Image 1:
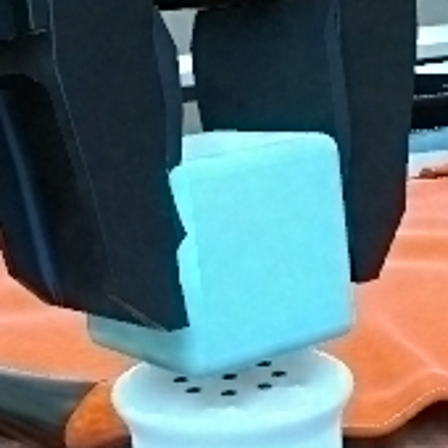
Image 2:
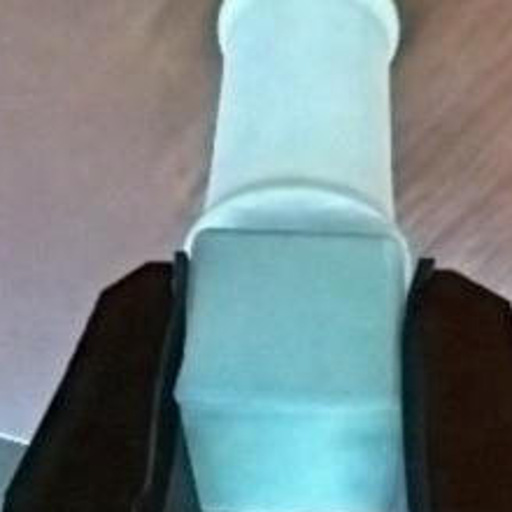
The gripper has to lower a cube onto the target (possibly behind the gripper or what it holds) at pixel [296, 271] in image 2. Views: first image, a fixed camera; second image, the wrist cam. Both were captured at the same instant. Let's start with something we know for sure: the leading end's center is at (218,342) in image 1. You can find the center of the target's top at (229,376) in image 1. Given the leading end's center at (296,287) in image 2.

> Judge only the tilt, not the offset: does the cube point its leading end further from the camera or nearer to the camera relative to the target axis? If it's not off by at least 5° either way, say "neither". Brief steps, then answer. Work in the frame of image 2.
Leading end at (296,287)
20 mm back along its center line: (290,430)
If it were straight, that would be at (289,431)
The difference has a component of 1.4 px nearer to the camera
At about 4.39 px/mm, that's 1.4 / 4.39 = 0.3 mm
Its tail end leans asin(0.3 / 20) = 1° that way, so its leading end points further from the camera
=> neither
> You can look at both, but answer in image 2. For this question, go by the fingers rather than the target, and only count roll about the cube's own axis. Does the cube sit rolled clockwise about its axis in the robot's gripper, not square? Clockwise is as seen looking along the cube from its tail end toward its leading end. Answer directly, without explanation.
Yes
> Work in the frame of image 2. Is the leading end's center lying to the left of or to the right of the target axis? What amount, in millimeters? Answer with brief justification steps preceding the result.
Leading end at (296,287), target at (296,271)
Gap along the axis ≈ 4.0 mm
Pushed straight on, it lands at (297,262)
Its miss has a component of 1.3 px to the right
Scale that way ≈ 7.78 px/mm
Offset = 1.3 / 7.78 = 0.2 mm
=> Right, 0.2 mm
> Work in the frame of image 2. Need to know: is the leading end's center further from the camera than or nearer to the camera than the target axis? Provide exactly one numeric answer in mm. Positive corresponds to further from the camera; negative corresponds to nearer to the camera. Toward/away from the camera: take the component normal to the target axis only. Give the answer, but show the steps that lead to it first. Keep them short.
Image 2: leading end at (296,287), target at (296,271)
Image 1: leading end at (218,342), target at (229,376)
Let g be the gap along the axis, d the offset away from image 2's camera, and s the offset to the right in image 2
s ≈ 0.2 mm
In image 2 it looks 2.1 mm out along the axis: 0.8 g + 0.6 d = 2.1
In image 1 it looks 4.3 mm out along the axis: 0.95 g - 0.26 d + 0.18 s = 4.3
Solving: g = 4.0 mm, d = -1.8 mm
=> -1.8
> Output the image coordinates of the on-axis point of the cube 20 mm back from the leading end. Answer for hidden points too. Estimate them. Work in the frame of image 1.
(201,184)
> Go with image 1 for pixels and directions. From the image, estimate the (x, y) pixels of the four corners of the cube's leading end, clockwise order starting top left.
(84,347), (237,305), (363,336), (194,387)
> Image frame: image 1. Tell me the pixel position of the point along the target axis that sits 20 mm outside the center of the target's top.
(213,218)
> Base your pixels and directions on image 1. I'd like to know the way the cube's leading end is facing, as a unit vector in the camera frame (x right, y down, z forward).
[0.12, 0.99, 0.10]
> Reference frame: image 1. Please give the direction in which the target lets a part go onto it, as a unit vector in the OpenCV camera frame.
[0.11, 0.99, 0.11]
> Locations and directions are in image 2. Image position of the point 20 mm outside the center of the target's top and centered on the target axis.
(289,408)
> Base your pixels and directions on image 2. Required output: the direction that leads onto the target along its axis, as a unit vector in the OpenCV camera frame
[0.08, -0.73, 0.68]
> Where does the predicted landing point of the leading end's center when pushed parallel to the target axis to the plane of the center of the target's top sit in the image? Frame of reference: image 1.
(221,372)
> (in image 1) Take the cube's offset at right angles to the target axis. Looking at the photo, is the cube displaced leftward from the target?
Yes
